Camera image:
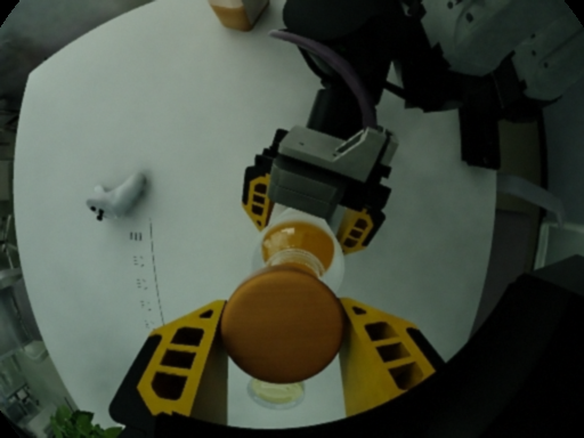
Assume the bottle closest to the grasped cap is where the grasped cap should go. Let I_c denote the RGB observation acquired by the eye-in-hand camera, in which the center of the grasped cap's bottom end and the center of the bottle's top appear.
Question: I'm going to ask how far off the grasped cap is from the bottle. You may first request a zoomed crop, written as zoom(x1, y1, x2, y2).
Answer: zoom(170, 220, 350, 400)
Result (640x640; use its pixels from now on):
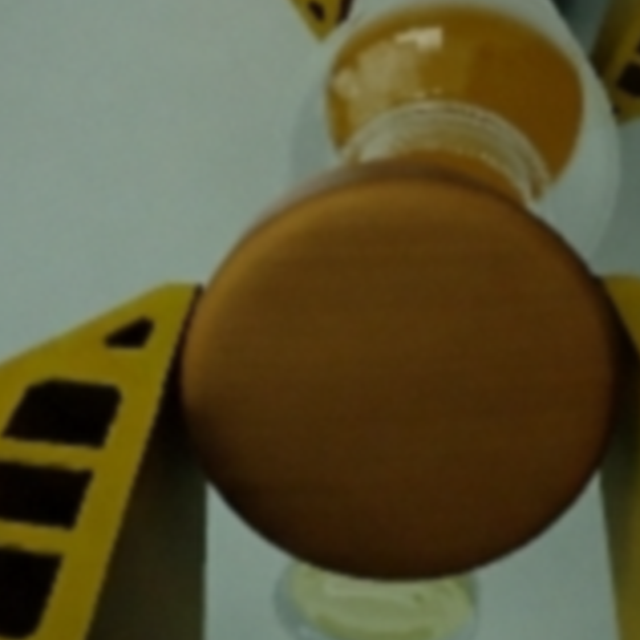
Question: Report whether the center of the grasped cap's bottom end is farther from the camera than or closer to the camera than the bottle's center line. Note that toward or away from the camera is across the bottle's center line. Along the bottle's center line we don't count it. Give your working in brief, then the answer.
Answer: Leading end at [393, 333], bottle at [433, 248]
Gap along the axis ≈ 10.6 mm
Pushed straight on, it lands at [400, 299]
Its miss has a component of 55.9 px farther from the camera
Scale that way ≈ 6.07 px/mm
Offset = 55.9 / 6.07 = 9.2 mm
So: farther
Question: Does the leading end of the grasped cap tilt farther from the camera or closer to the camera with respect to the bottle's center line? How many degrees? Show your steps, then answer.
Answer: If it were straight, the grasped cap would be seen about 30° from end-on
It's seen about 17° from end-on
Its back end leans 30 - 17 = 13° closer to the camera, so its leading end points farther from the camera
So: 13° farther
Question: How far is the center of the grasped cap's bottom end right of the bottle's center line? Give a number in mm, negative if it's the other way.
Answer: -3.2
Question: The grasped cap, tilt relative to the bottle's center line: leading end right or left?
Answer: left
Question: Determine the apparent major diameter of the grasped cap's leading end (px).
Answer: 355
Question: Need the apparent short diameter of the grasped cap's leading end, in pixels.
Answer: 332
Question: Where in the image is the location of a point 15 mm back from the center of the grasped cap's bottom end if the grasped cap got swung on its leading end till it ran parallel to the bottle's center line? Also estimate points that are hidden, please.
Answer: [380, 392]
